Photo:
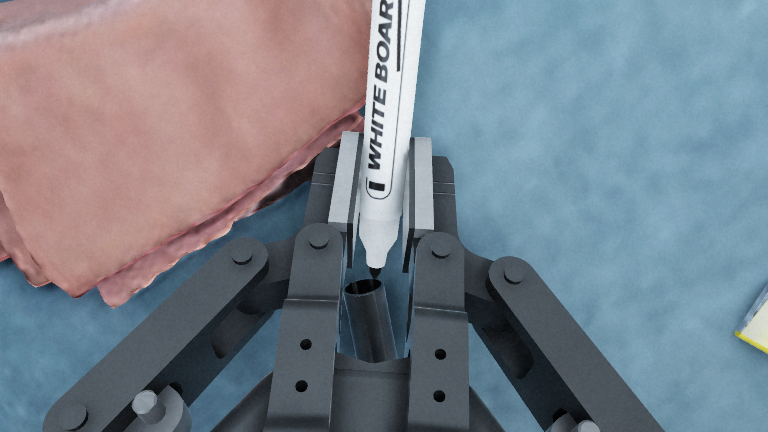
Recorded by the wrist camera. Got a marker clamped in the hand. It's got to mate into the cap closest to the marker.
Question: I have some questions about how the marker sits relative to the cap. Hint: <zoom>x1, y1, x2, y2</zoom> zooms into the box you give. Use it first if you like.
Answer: <zoom>340, 200, 460, 320</zoom>
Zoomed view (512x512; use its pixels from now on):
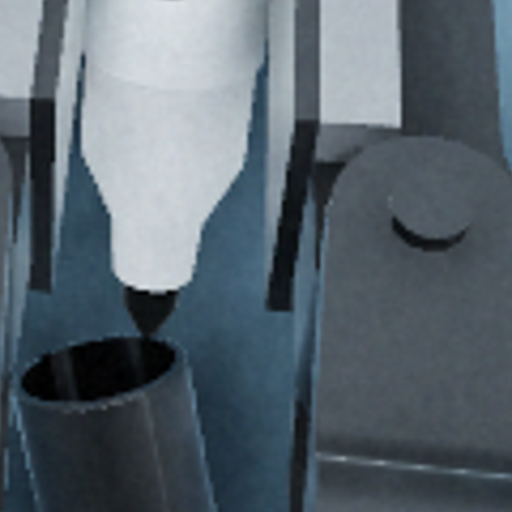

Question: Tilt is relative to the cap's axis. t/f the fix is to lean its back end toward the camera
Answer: false

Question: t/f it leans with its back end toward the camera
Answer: true

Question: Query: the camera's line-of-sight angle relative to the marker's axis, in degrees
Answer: 56

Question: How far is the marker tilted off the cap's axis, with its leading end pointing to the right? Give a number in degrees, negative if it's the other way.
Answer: -13

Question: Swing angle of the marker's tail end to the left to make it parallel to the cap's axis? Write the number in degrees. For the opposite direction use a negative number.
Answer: 13

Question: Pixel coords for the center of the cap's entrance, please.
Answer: (98, 369)

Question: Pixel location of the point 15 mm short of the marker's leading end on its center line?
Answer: (161, 173)

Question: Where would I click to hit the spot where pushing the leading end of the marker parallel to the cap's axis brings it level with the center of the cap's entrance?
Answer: (155, 370)

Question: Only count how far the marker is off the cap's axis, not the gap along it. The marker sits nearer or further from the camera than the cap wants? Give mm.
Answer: Nearer, 3 mm.

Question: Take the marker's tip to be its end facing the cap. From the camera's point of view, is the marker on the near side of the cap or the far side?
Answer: The near side.

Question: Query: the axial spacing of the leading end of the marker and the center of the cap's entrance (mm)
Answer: 4

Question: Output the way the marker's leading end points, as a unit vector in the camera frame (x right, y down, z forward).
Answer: [-0.08, 0.88, 0.47]

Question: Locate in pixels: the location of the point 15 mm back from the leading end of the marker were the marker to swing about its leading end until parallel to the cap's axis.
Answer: (115, 157)
